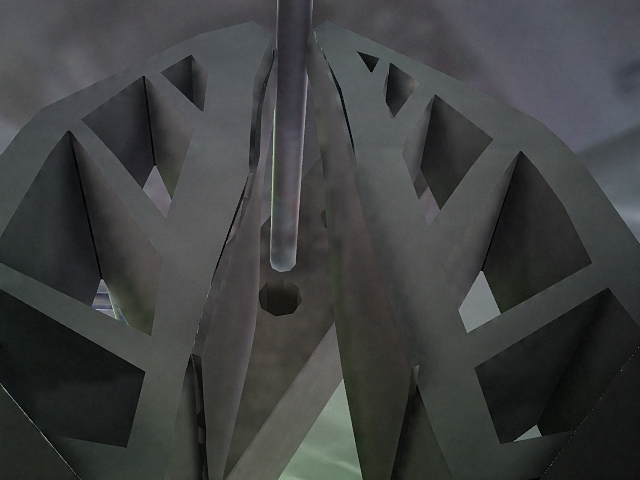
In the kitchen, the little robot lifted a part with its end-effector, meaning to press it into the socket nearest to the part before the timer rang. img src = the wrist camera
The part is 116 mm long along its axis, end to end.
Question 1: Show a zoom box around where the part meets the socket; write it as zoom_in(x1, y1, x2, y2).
zoom_in(190, 150, 400, 360)
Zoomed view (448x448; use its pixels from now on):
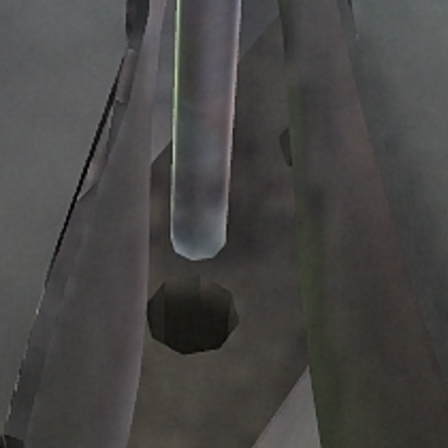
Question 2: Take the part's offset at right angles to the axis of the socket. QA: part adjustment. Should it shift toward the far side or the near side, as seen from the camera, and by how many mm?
Near side, 7 mm
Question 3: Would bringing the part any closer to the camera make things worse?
No
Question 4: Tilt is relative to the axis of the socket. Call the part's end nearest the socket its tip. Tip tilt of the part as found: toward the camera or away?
As found, the tip is tilted 7° toward the camera.
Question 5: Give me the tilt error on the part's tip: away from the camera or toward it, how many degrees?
Toward the camera, 7°
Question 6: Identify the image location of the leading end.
[197, 239]
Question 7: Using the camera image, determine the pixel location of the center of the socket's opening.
[191, 314]
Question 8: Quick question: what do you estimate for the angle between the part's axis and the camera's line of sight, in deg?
42
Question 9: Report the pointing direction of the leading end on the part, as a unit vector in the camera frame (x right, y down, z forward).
[-0.07, 0.69, 0.72]
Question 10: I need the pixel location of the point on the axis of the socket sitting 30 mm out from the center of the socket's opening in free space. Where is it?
[202, 82]
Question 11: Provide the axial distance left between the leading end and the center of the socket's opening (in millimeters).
1
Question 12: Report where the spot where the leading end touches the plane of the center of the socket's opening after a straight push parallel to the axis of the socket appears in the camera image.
[197, 248]
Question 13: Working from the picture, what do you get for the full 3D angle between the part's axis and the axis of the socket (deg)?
7
